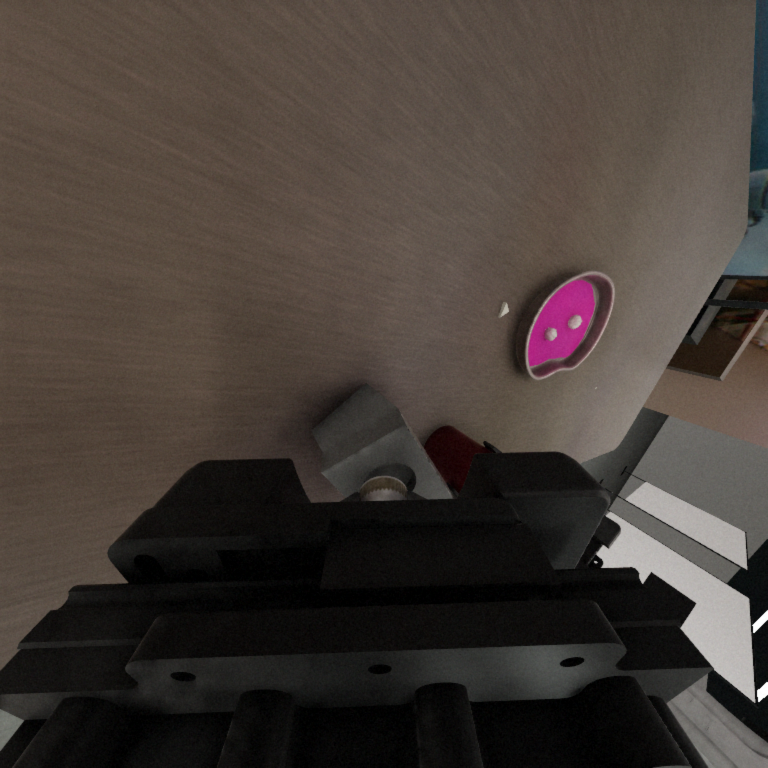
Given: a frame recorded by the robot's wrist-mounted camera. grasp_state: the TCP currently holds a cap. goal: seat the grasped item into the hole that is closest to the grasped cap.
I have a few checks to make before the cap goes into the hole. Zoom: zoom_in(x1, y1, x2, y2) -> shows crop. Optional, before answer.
zoom_in(300, 420, 420, 540)
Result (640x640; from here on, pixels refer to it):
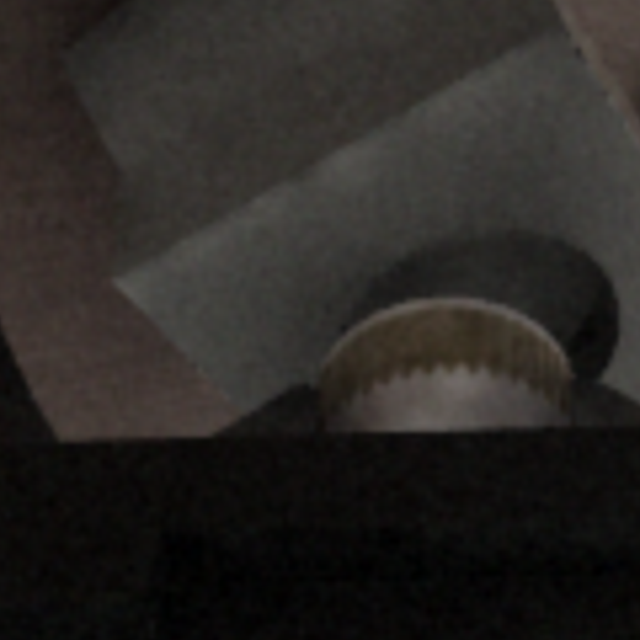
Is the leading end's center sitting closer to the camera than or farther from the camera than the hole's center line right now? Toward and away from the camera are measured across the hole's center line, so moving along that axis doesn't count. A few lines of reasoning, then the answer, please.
Leading end at (444, 396), hole at (481, 344)
Gap along the axis ≈ 9.3 mm
Pushed straight in, it lands at (431, 335)
Its miss has a component of 20.9 px closer to the camera
Scale that way ≈ 5.94 px/mm
Offset = 20.9 / 5.94 = 3.5 mm
=> closer
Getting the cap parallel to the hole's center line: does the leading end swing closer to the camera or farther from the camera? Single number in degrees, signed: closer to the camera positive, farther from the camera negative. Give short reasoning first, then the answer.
If it were straight, the cap would be seen about 49° from end-on
It's seen about 47° from end-on
Its back end leans 49 - 47 = 2° closer to the camera, so its leading end points farther from the camera
=> +2
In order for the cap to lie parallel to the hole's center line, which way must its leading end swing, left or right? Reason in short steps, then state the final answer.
Leading end at (444, 396)
10 mm back along its center line: (447, 468)
If it were straight, that would be at (459, 469)
The difference has a component of 12.0 px left
At about 9.17 px/mm, that's 12.0 / 9.17 = 1.3 mm
Its back end leans asin(1.3 / 10) = 7° that way, so its leading end points right
=> left
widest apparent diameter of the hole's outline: 290 px
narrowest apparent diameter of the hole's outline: 211 px
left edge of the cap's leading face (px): (317, 416)
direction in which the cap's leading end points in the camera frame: [-0.03, -0.39, 0.92]
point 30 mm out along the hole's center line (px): (536, 565)
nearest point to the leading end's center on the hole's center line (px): (496, 404)
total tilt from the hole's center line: 8 deg
